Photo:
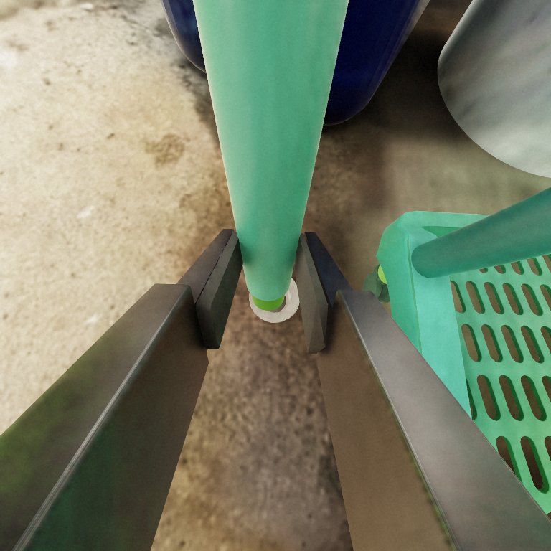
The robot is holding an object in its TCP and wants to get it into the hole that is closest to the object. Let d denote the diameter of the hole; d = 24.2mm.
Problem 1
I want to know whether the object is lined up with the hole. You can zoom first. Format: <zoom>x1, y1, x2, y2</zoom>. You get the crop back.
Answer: <zoom>130, 190, 360, 420</zoom>
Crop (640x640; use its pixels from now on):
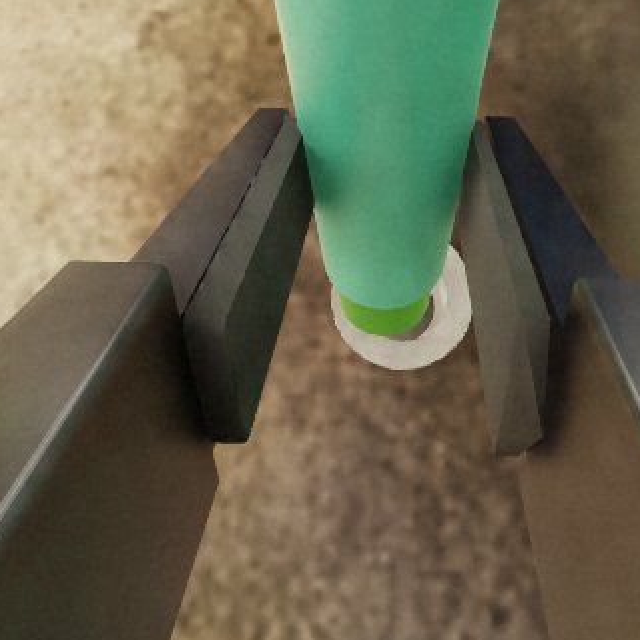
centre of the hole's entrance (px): (402, 296)
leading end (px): (384, 295)
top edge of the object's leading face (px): (384, 255)
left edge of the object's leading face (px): (339, 294)
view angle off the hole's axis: 5.7°
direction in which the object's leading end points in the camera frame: [-0.04, 0.52, 0.85]
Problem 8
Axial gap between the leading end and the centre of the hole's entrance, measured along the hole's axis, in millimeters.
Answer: Unclear when looking along the axis: roughly 21 to 37 mm. A side view would settle it.
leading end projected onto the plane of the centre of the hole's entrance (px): (384, 305)
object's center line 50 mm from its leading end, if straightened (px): (383, 258)
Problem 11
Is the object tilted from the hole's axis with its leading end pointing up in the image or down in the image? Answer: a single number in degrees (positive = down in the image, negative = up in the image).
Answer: 20.0
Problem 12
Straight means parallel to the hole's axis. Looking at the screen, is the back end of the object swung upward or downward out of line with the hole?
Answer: upward
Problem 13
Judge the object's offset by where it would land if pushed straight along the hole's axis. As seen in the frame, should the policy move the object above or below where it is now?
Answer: Above
